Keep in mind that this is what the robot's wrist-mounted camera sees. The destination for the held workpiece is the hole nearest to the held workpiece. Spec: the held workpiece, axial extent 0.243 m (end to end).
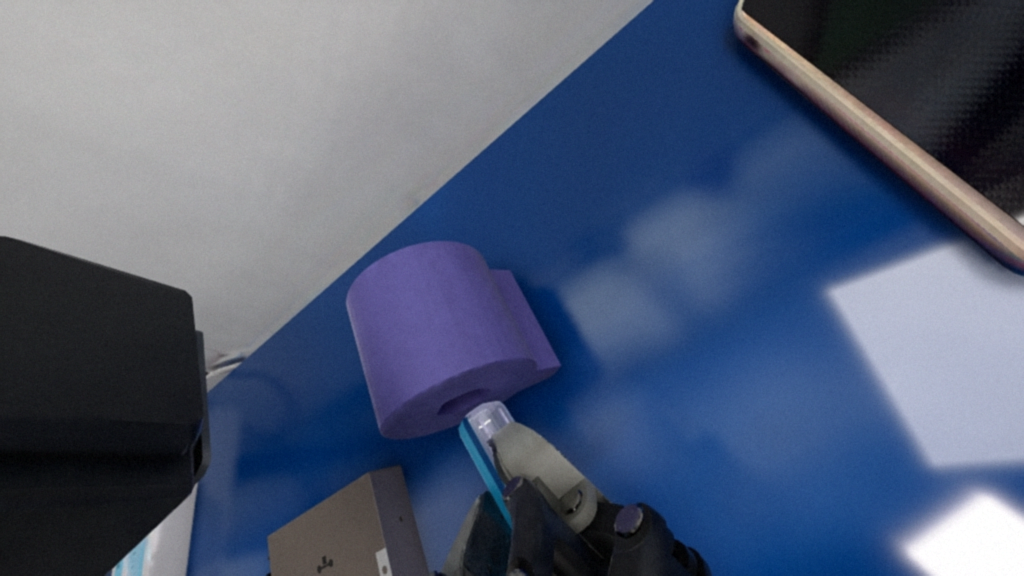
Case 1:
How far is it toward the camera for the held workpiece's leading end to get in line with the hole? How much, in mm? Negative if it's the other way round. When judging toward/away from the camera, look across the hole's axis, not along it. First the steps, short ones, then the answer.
Leading end at (477, 411), hole at (464, 401)
Gap along the axis ≈ 3.7 mm
Pushed straight in, it lands at (474, 403)
Its miss has a component of 5.6 px away from the camera
Scale that way ≈ 0.59 px/mm
Offset = 5.6 / 0.59 = 9.5 mm
=> 9.5
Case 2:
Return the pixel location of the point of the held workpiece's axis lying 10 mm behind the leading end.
(488, 430)
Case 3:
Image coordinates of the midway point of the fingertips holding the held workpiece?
(521, 478)
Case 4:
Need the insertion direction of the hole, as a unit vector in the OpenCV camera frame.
[-0.41, -0.79, 0.46]
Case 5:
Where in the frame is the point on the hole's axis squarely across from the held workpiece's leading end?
(467, 410)
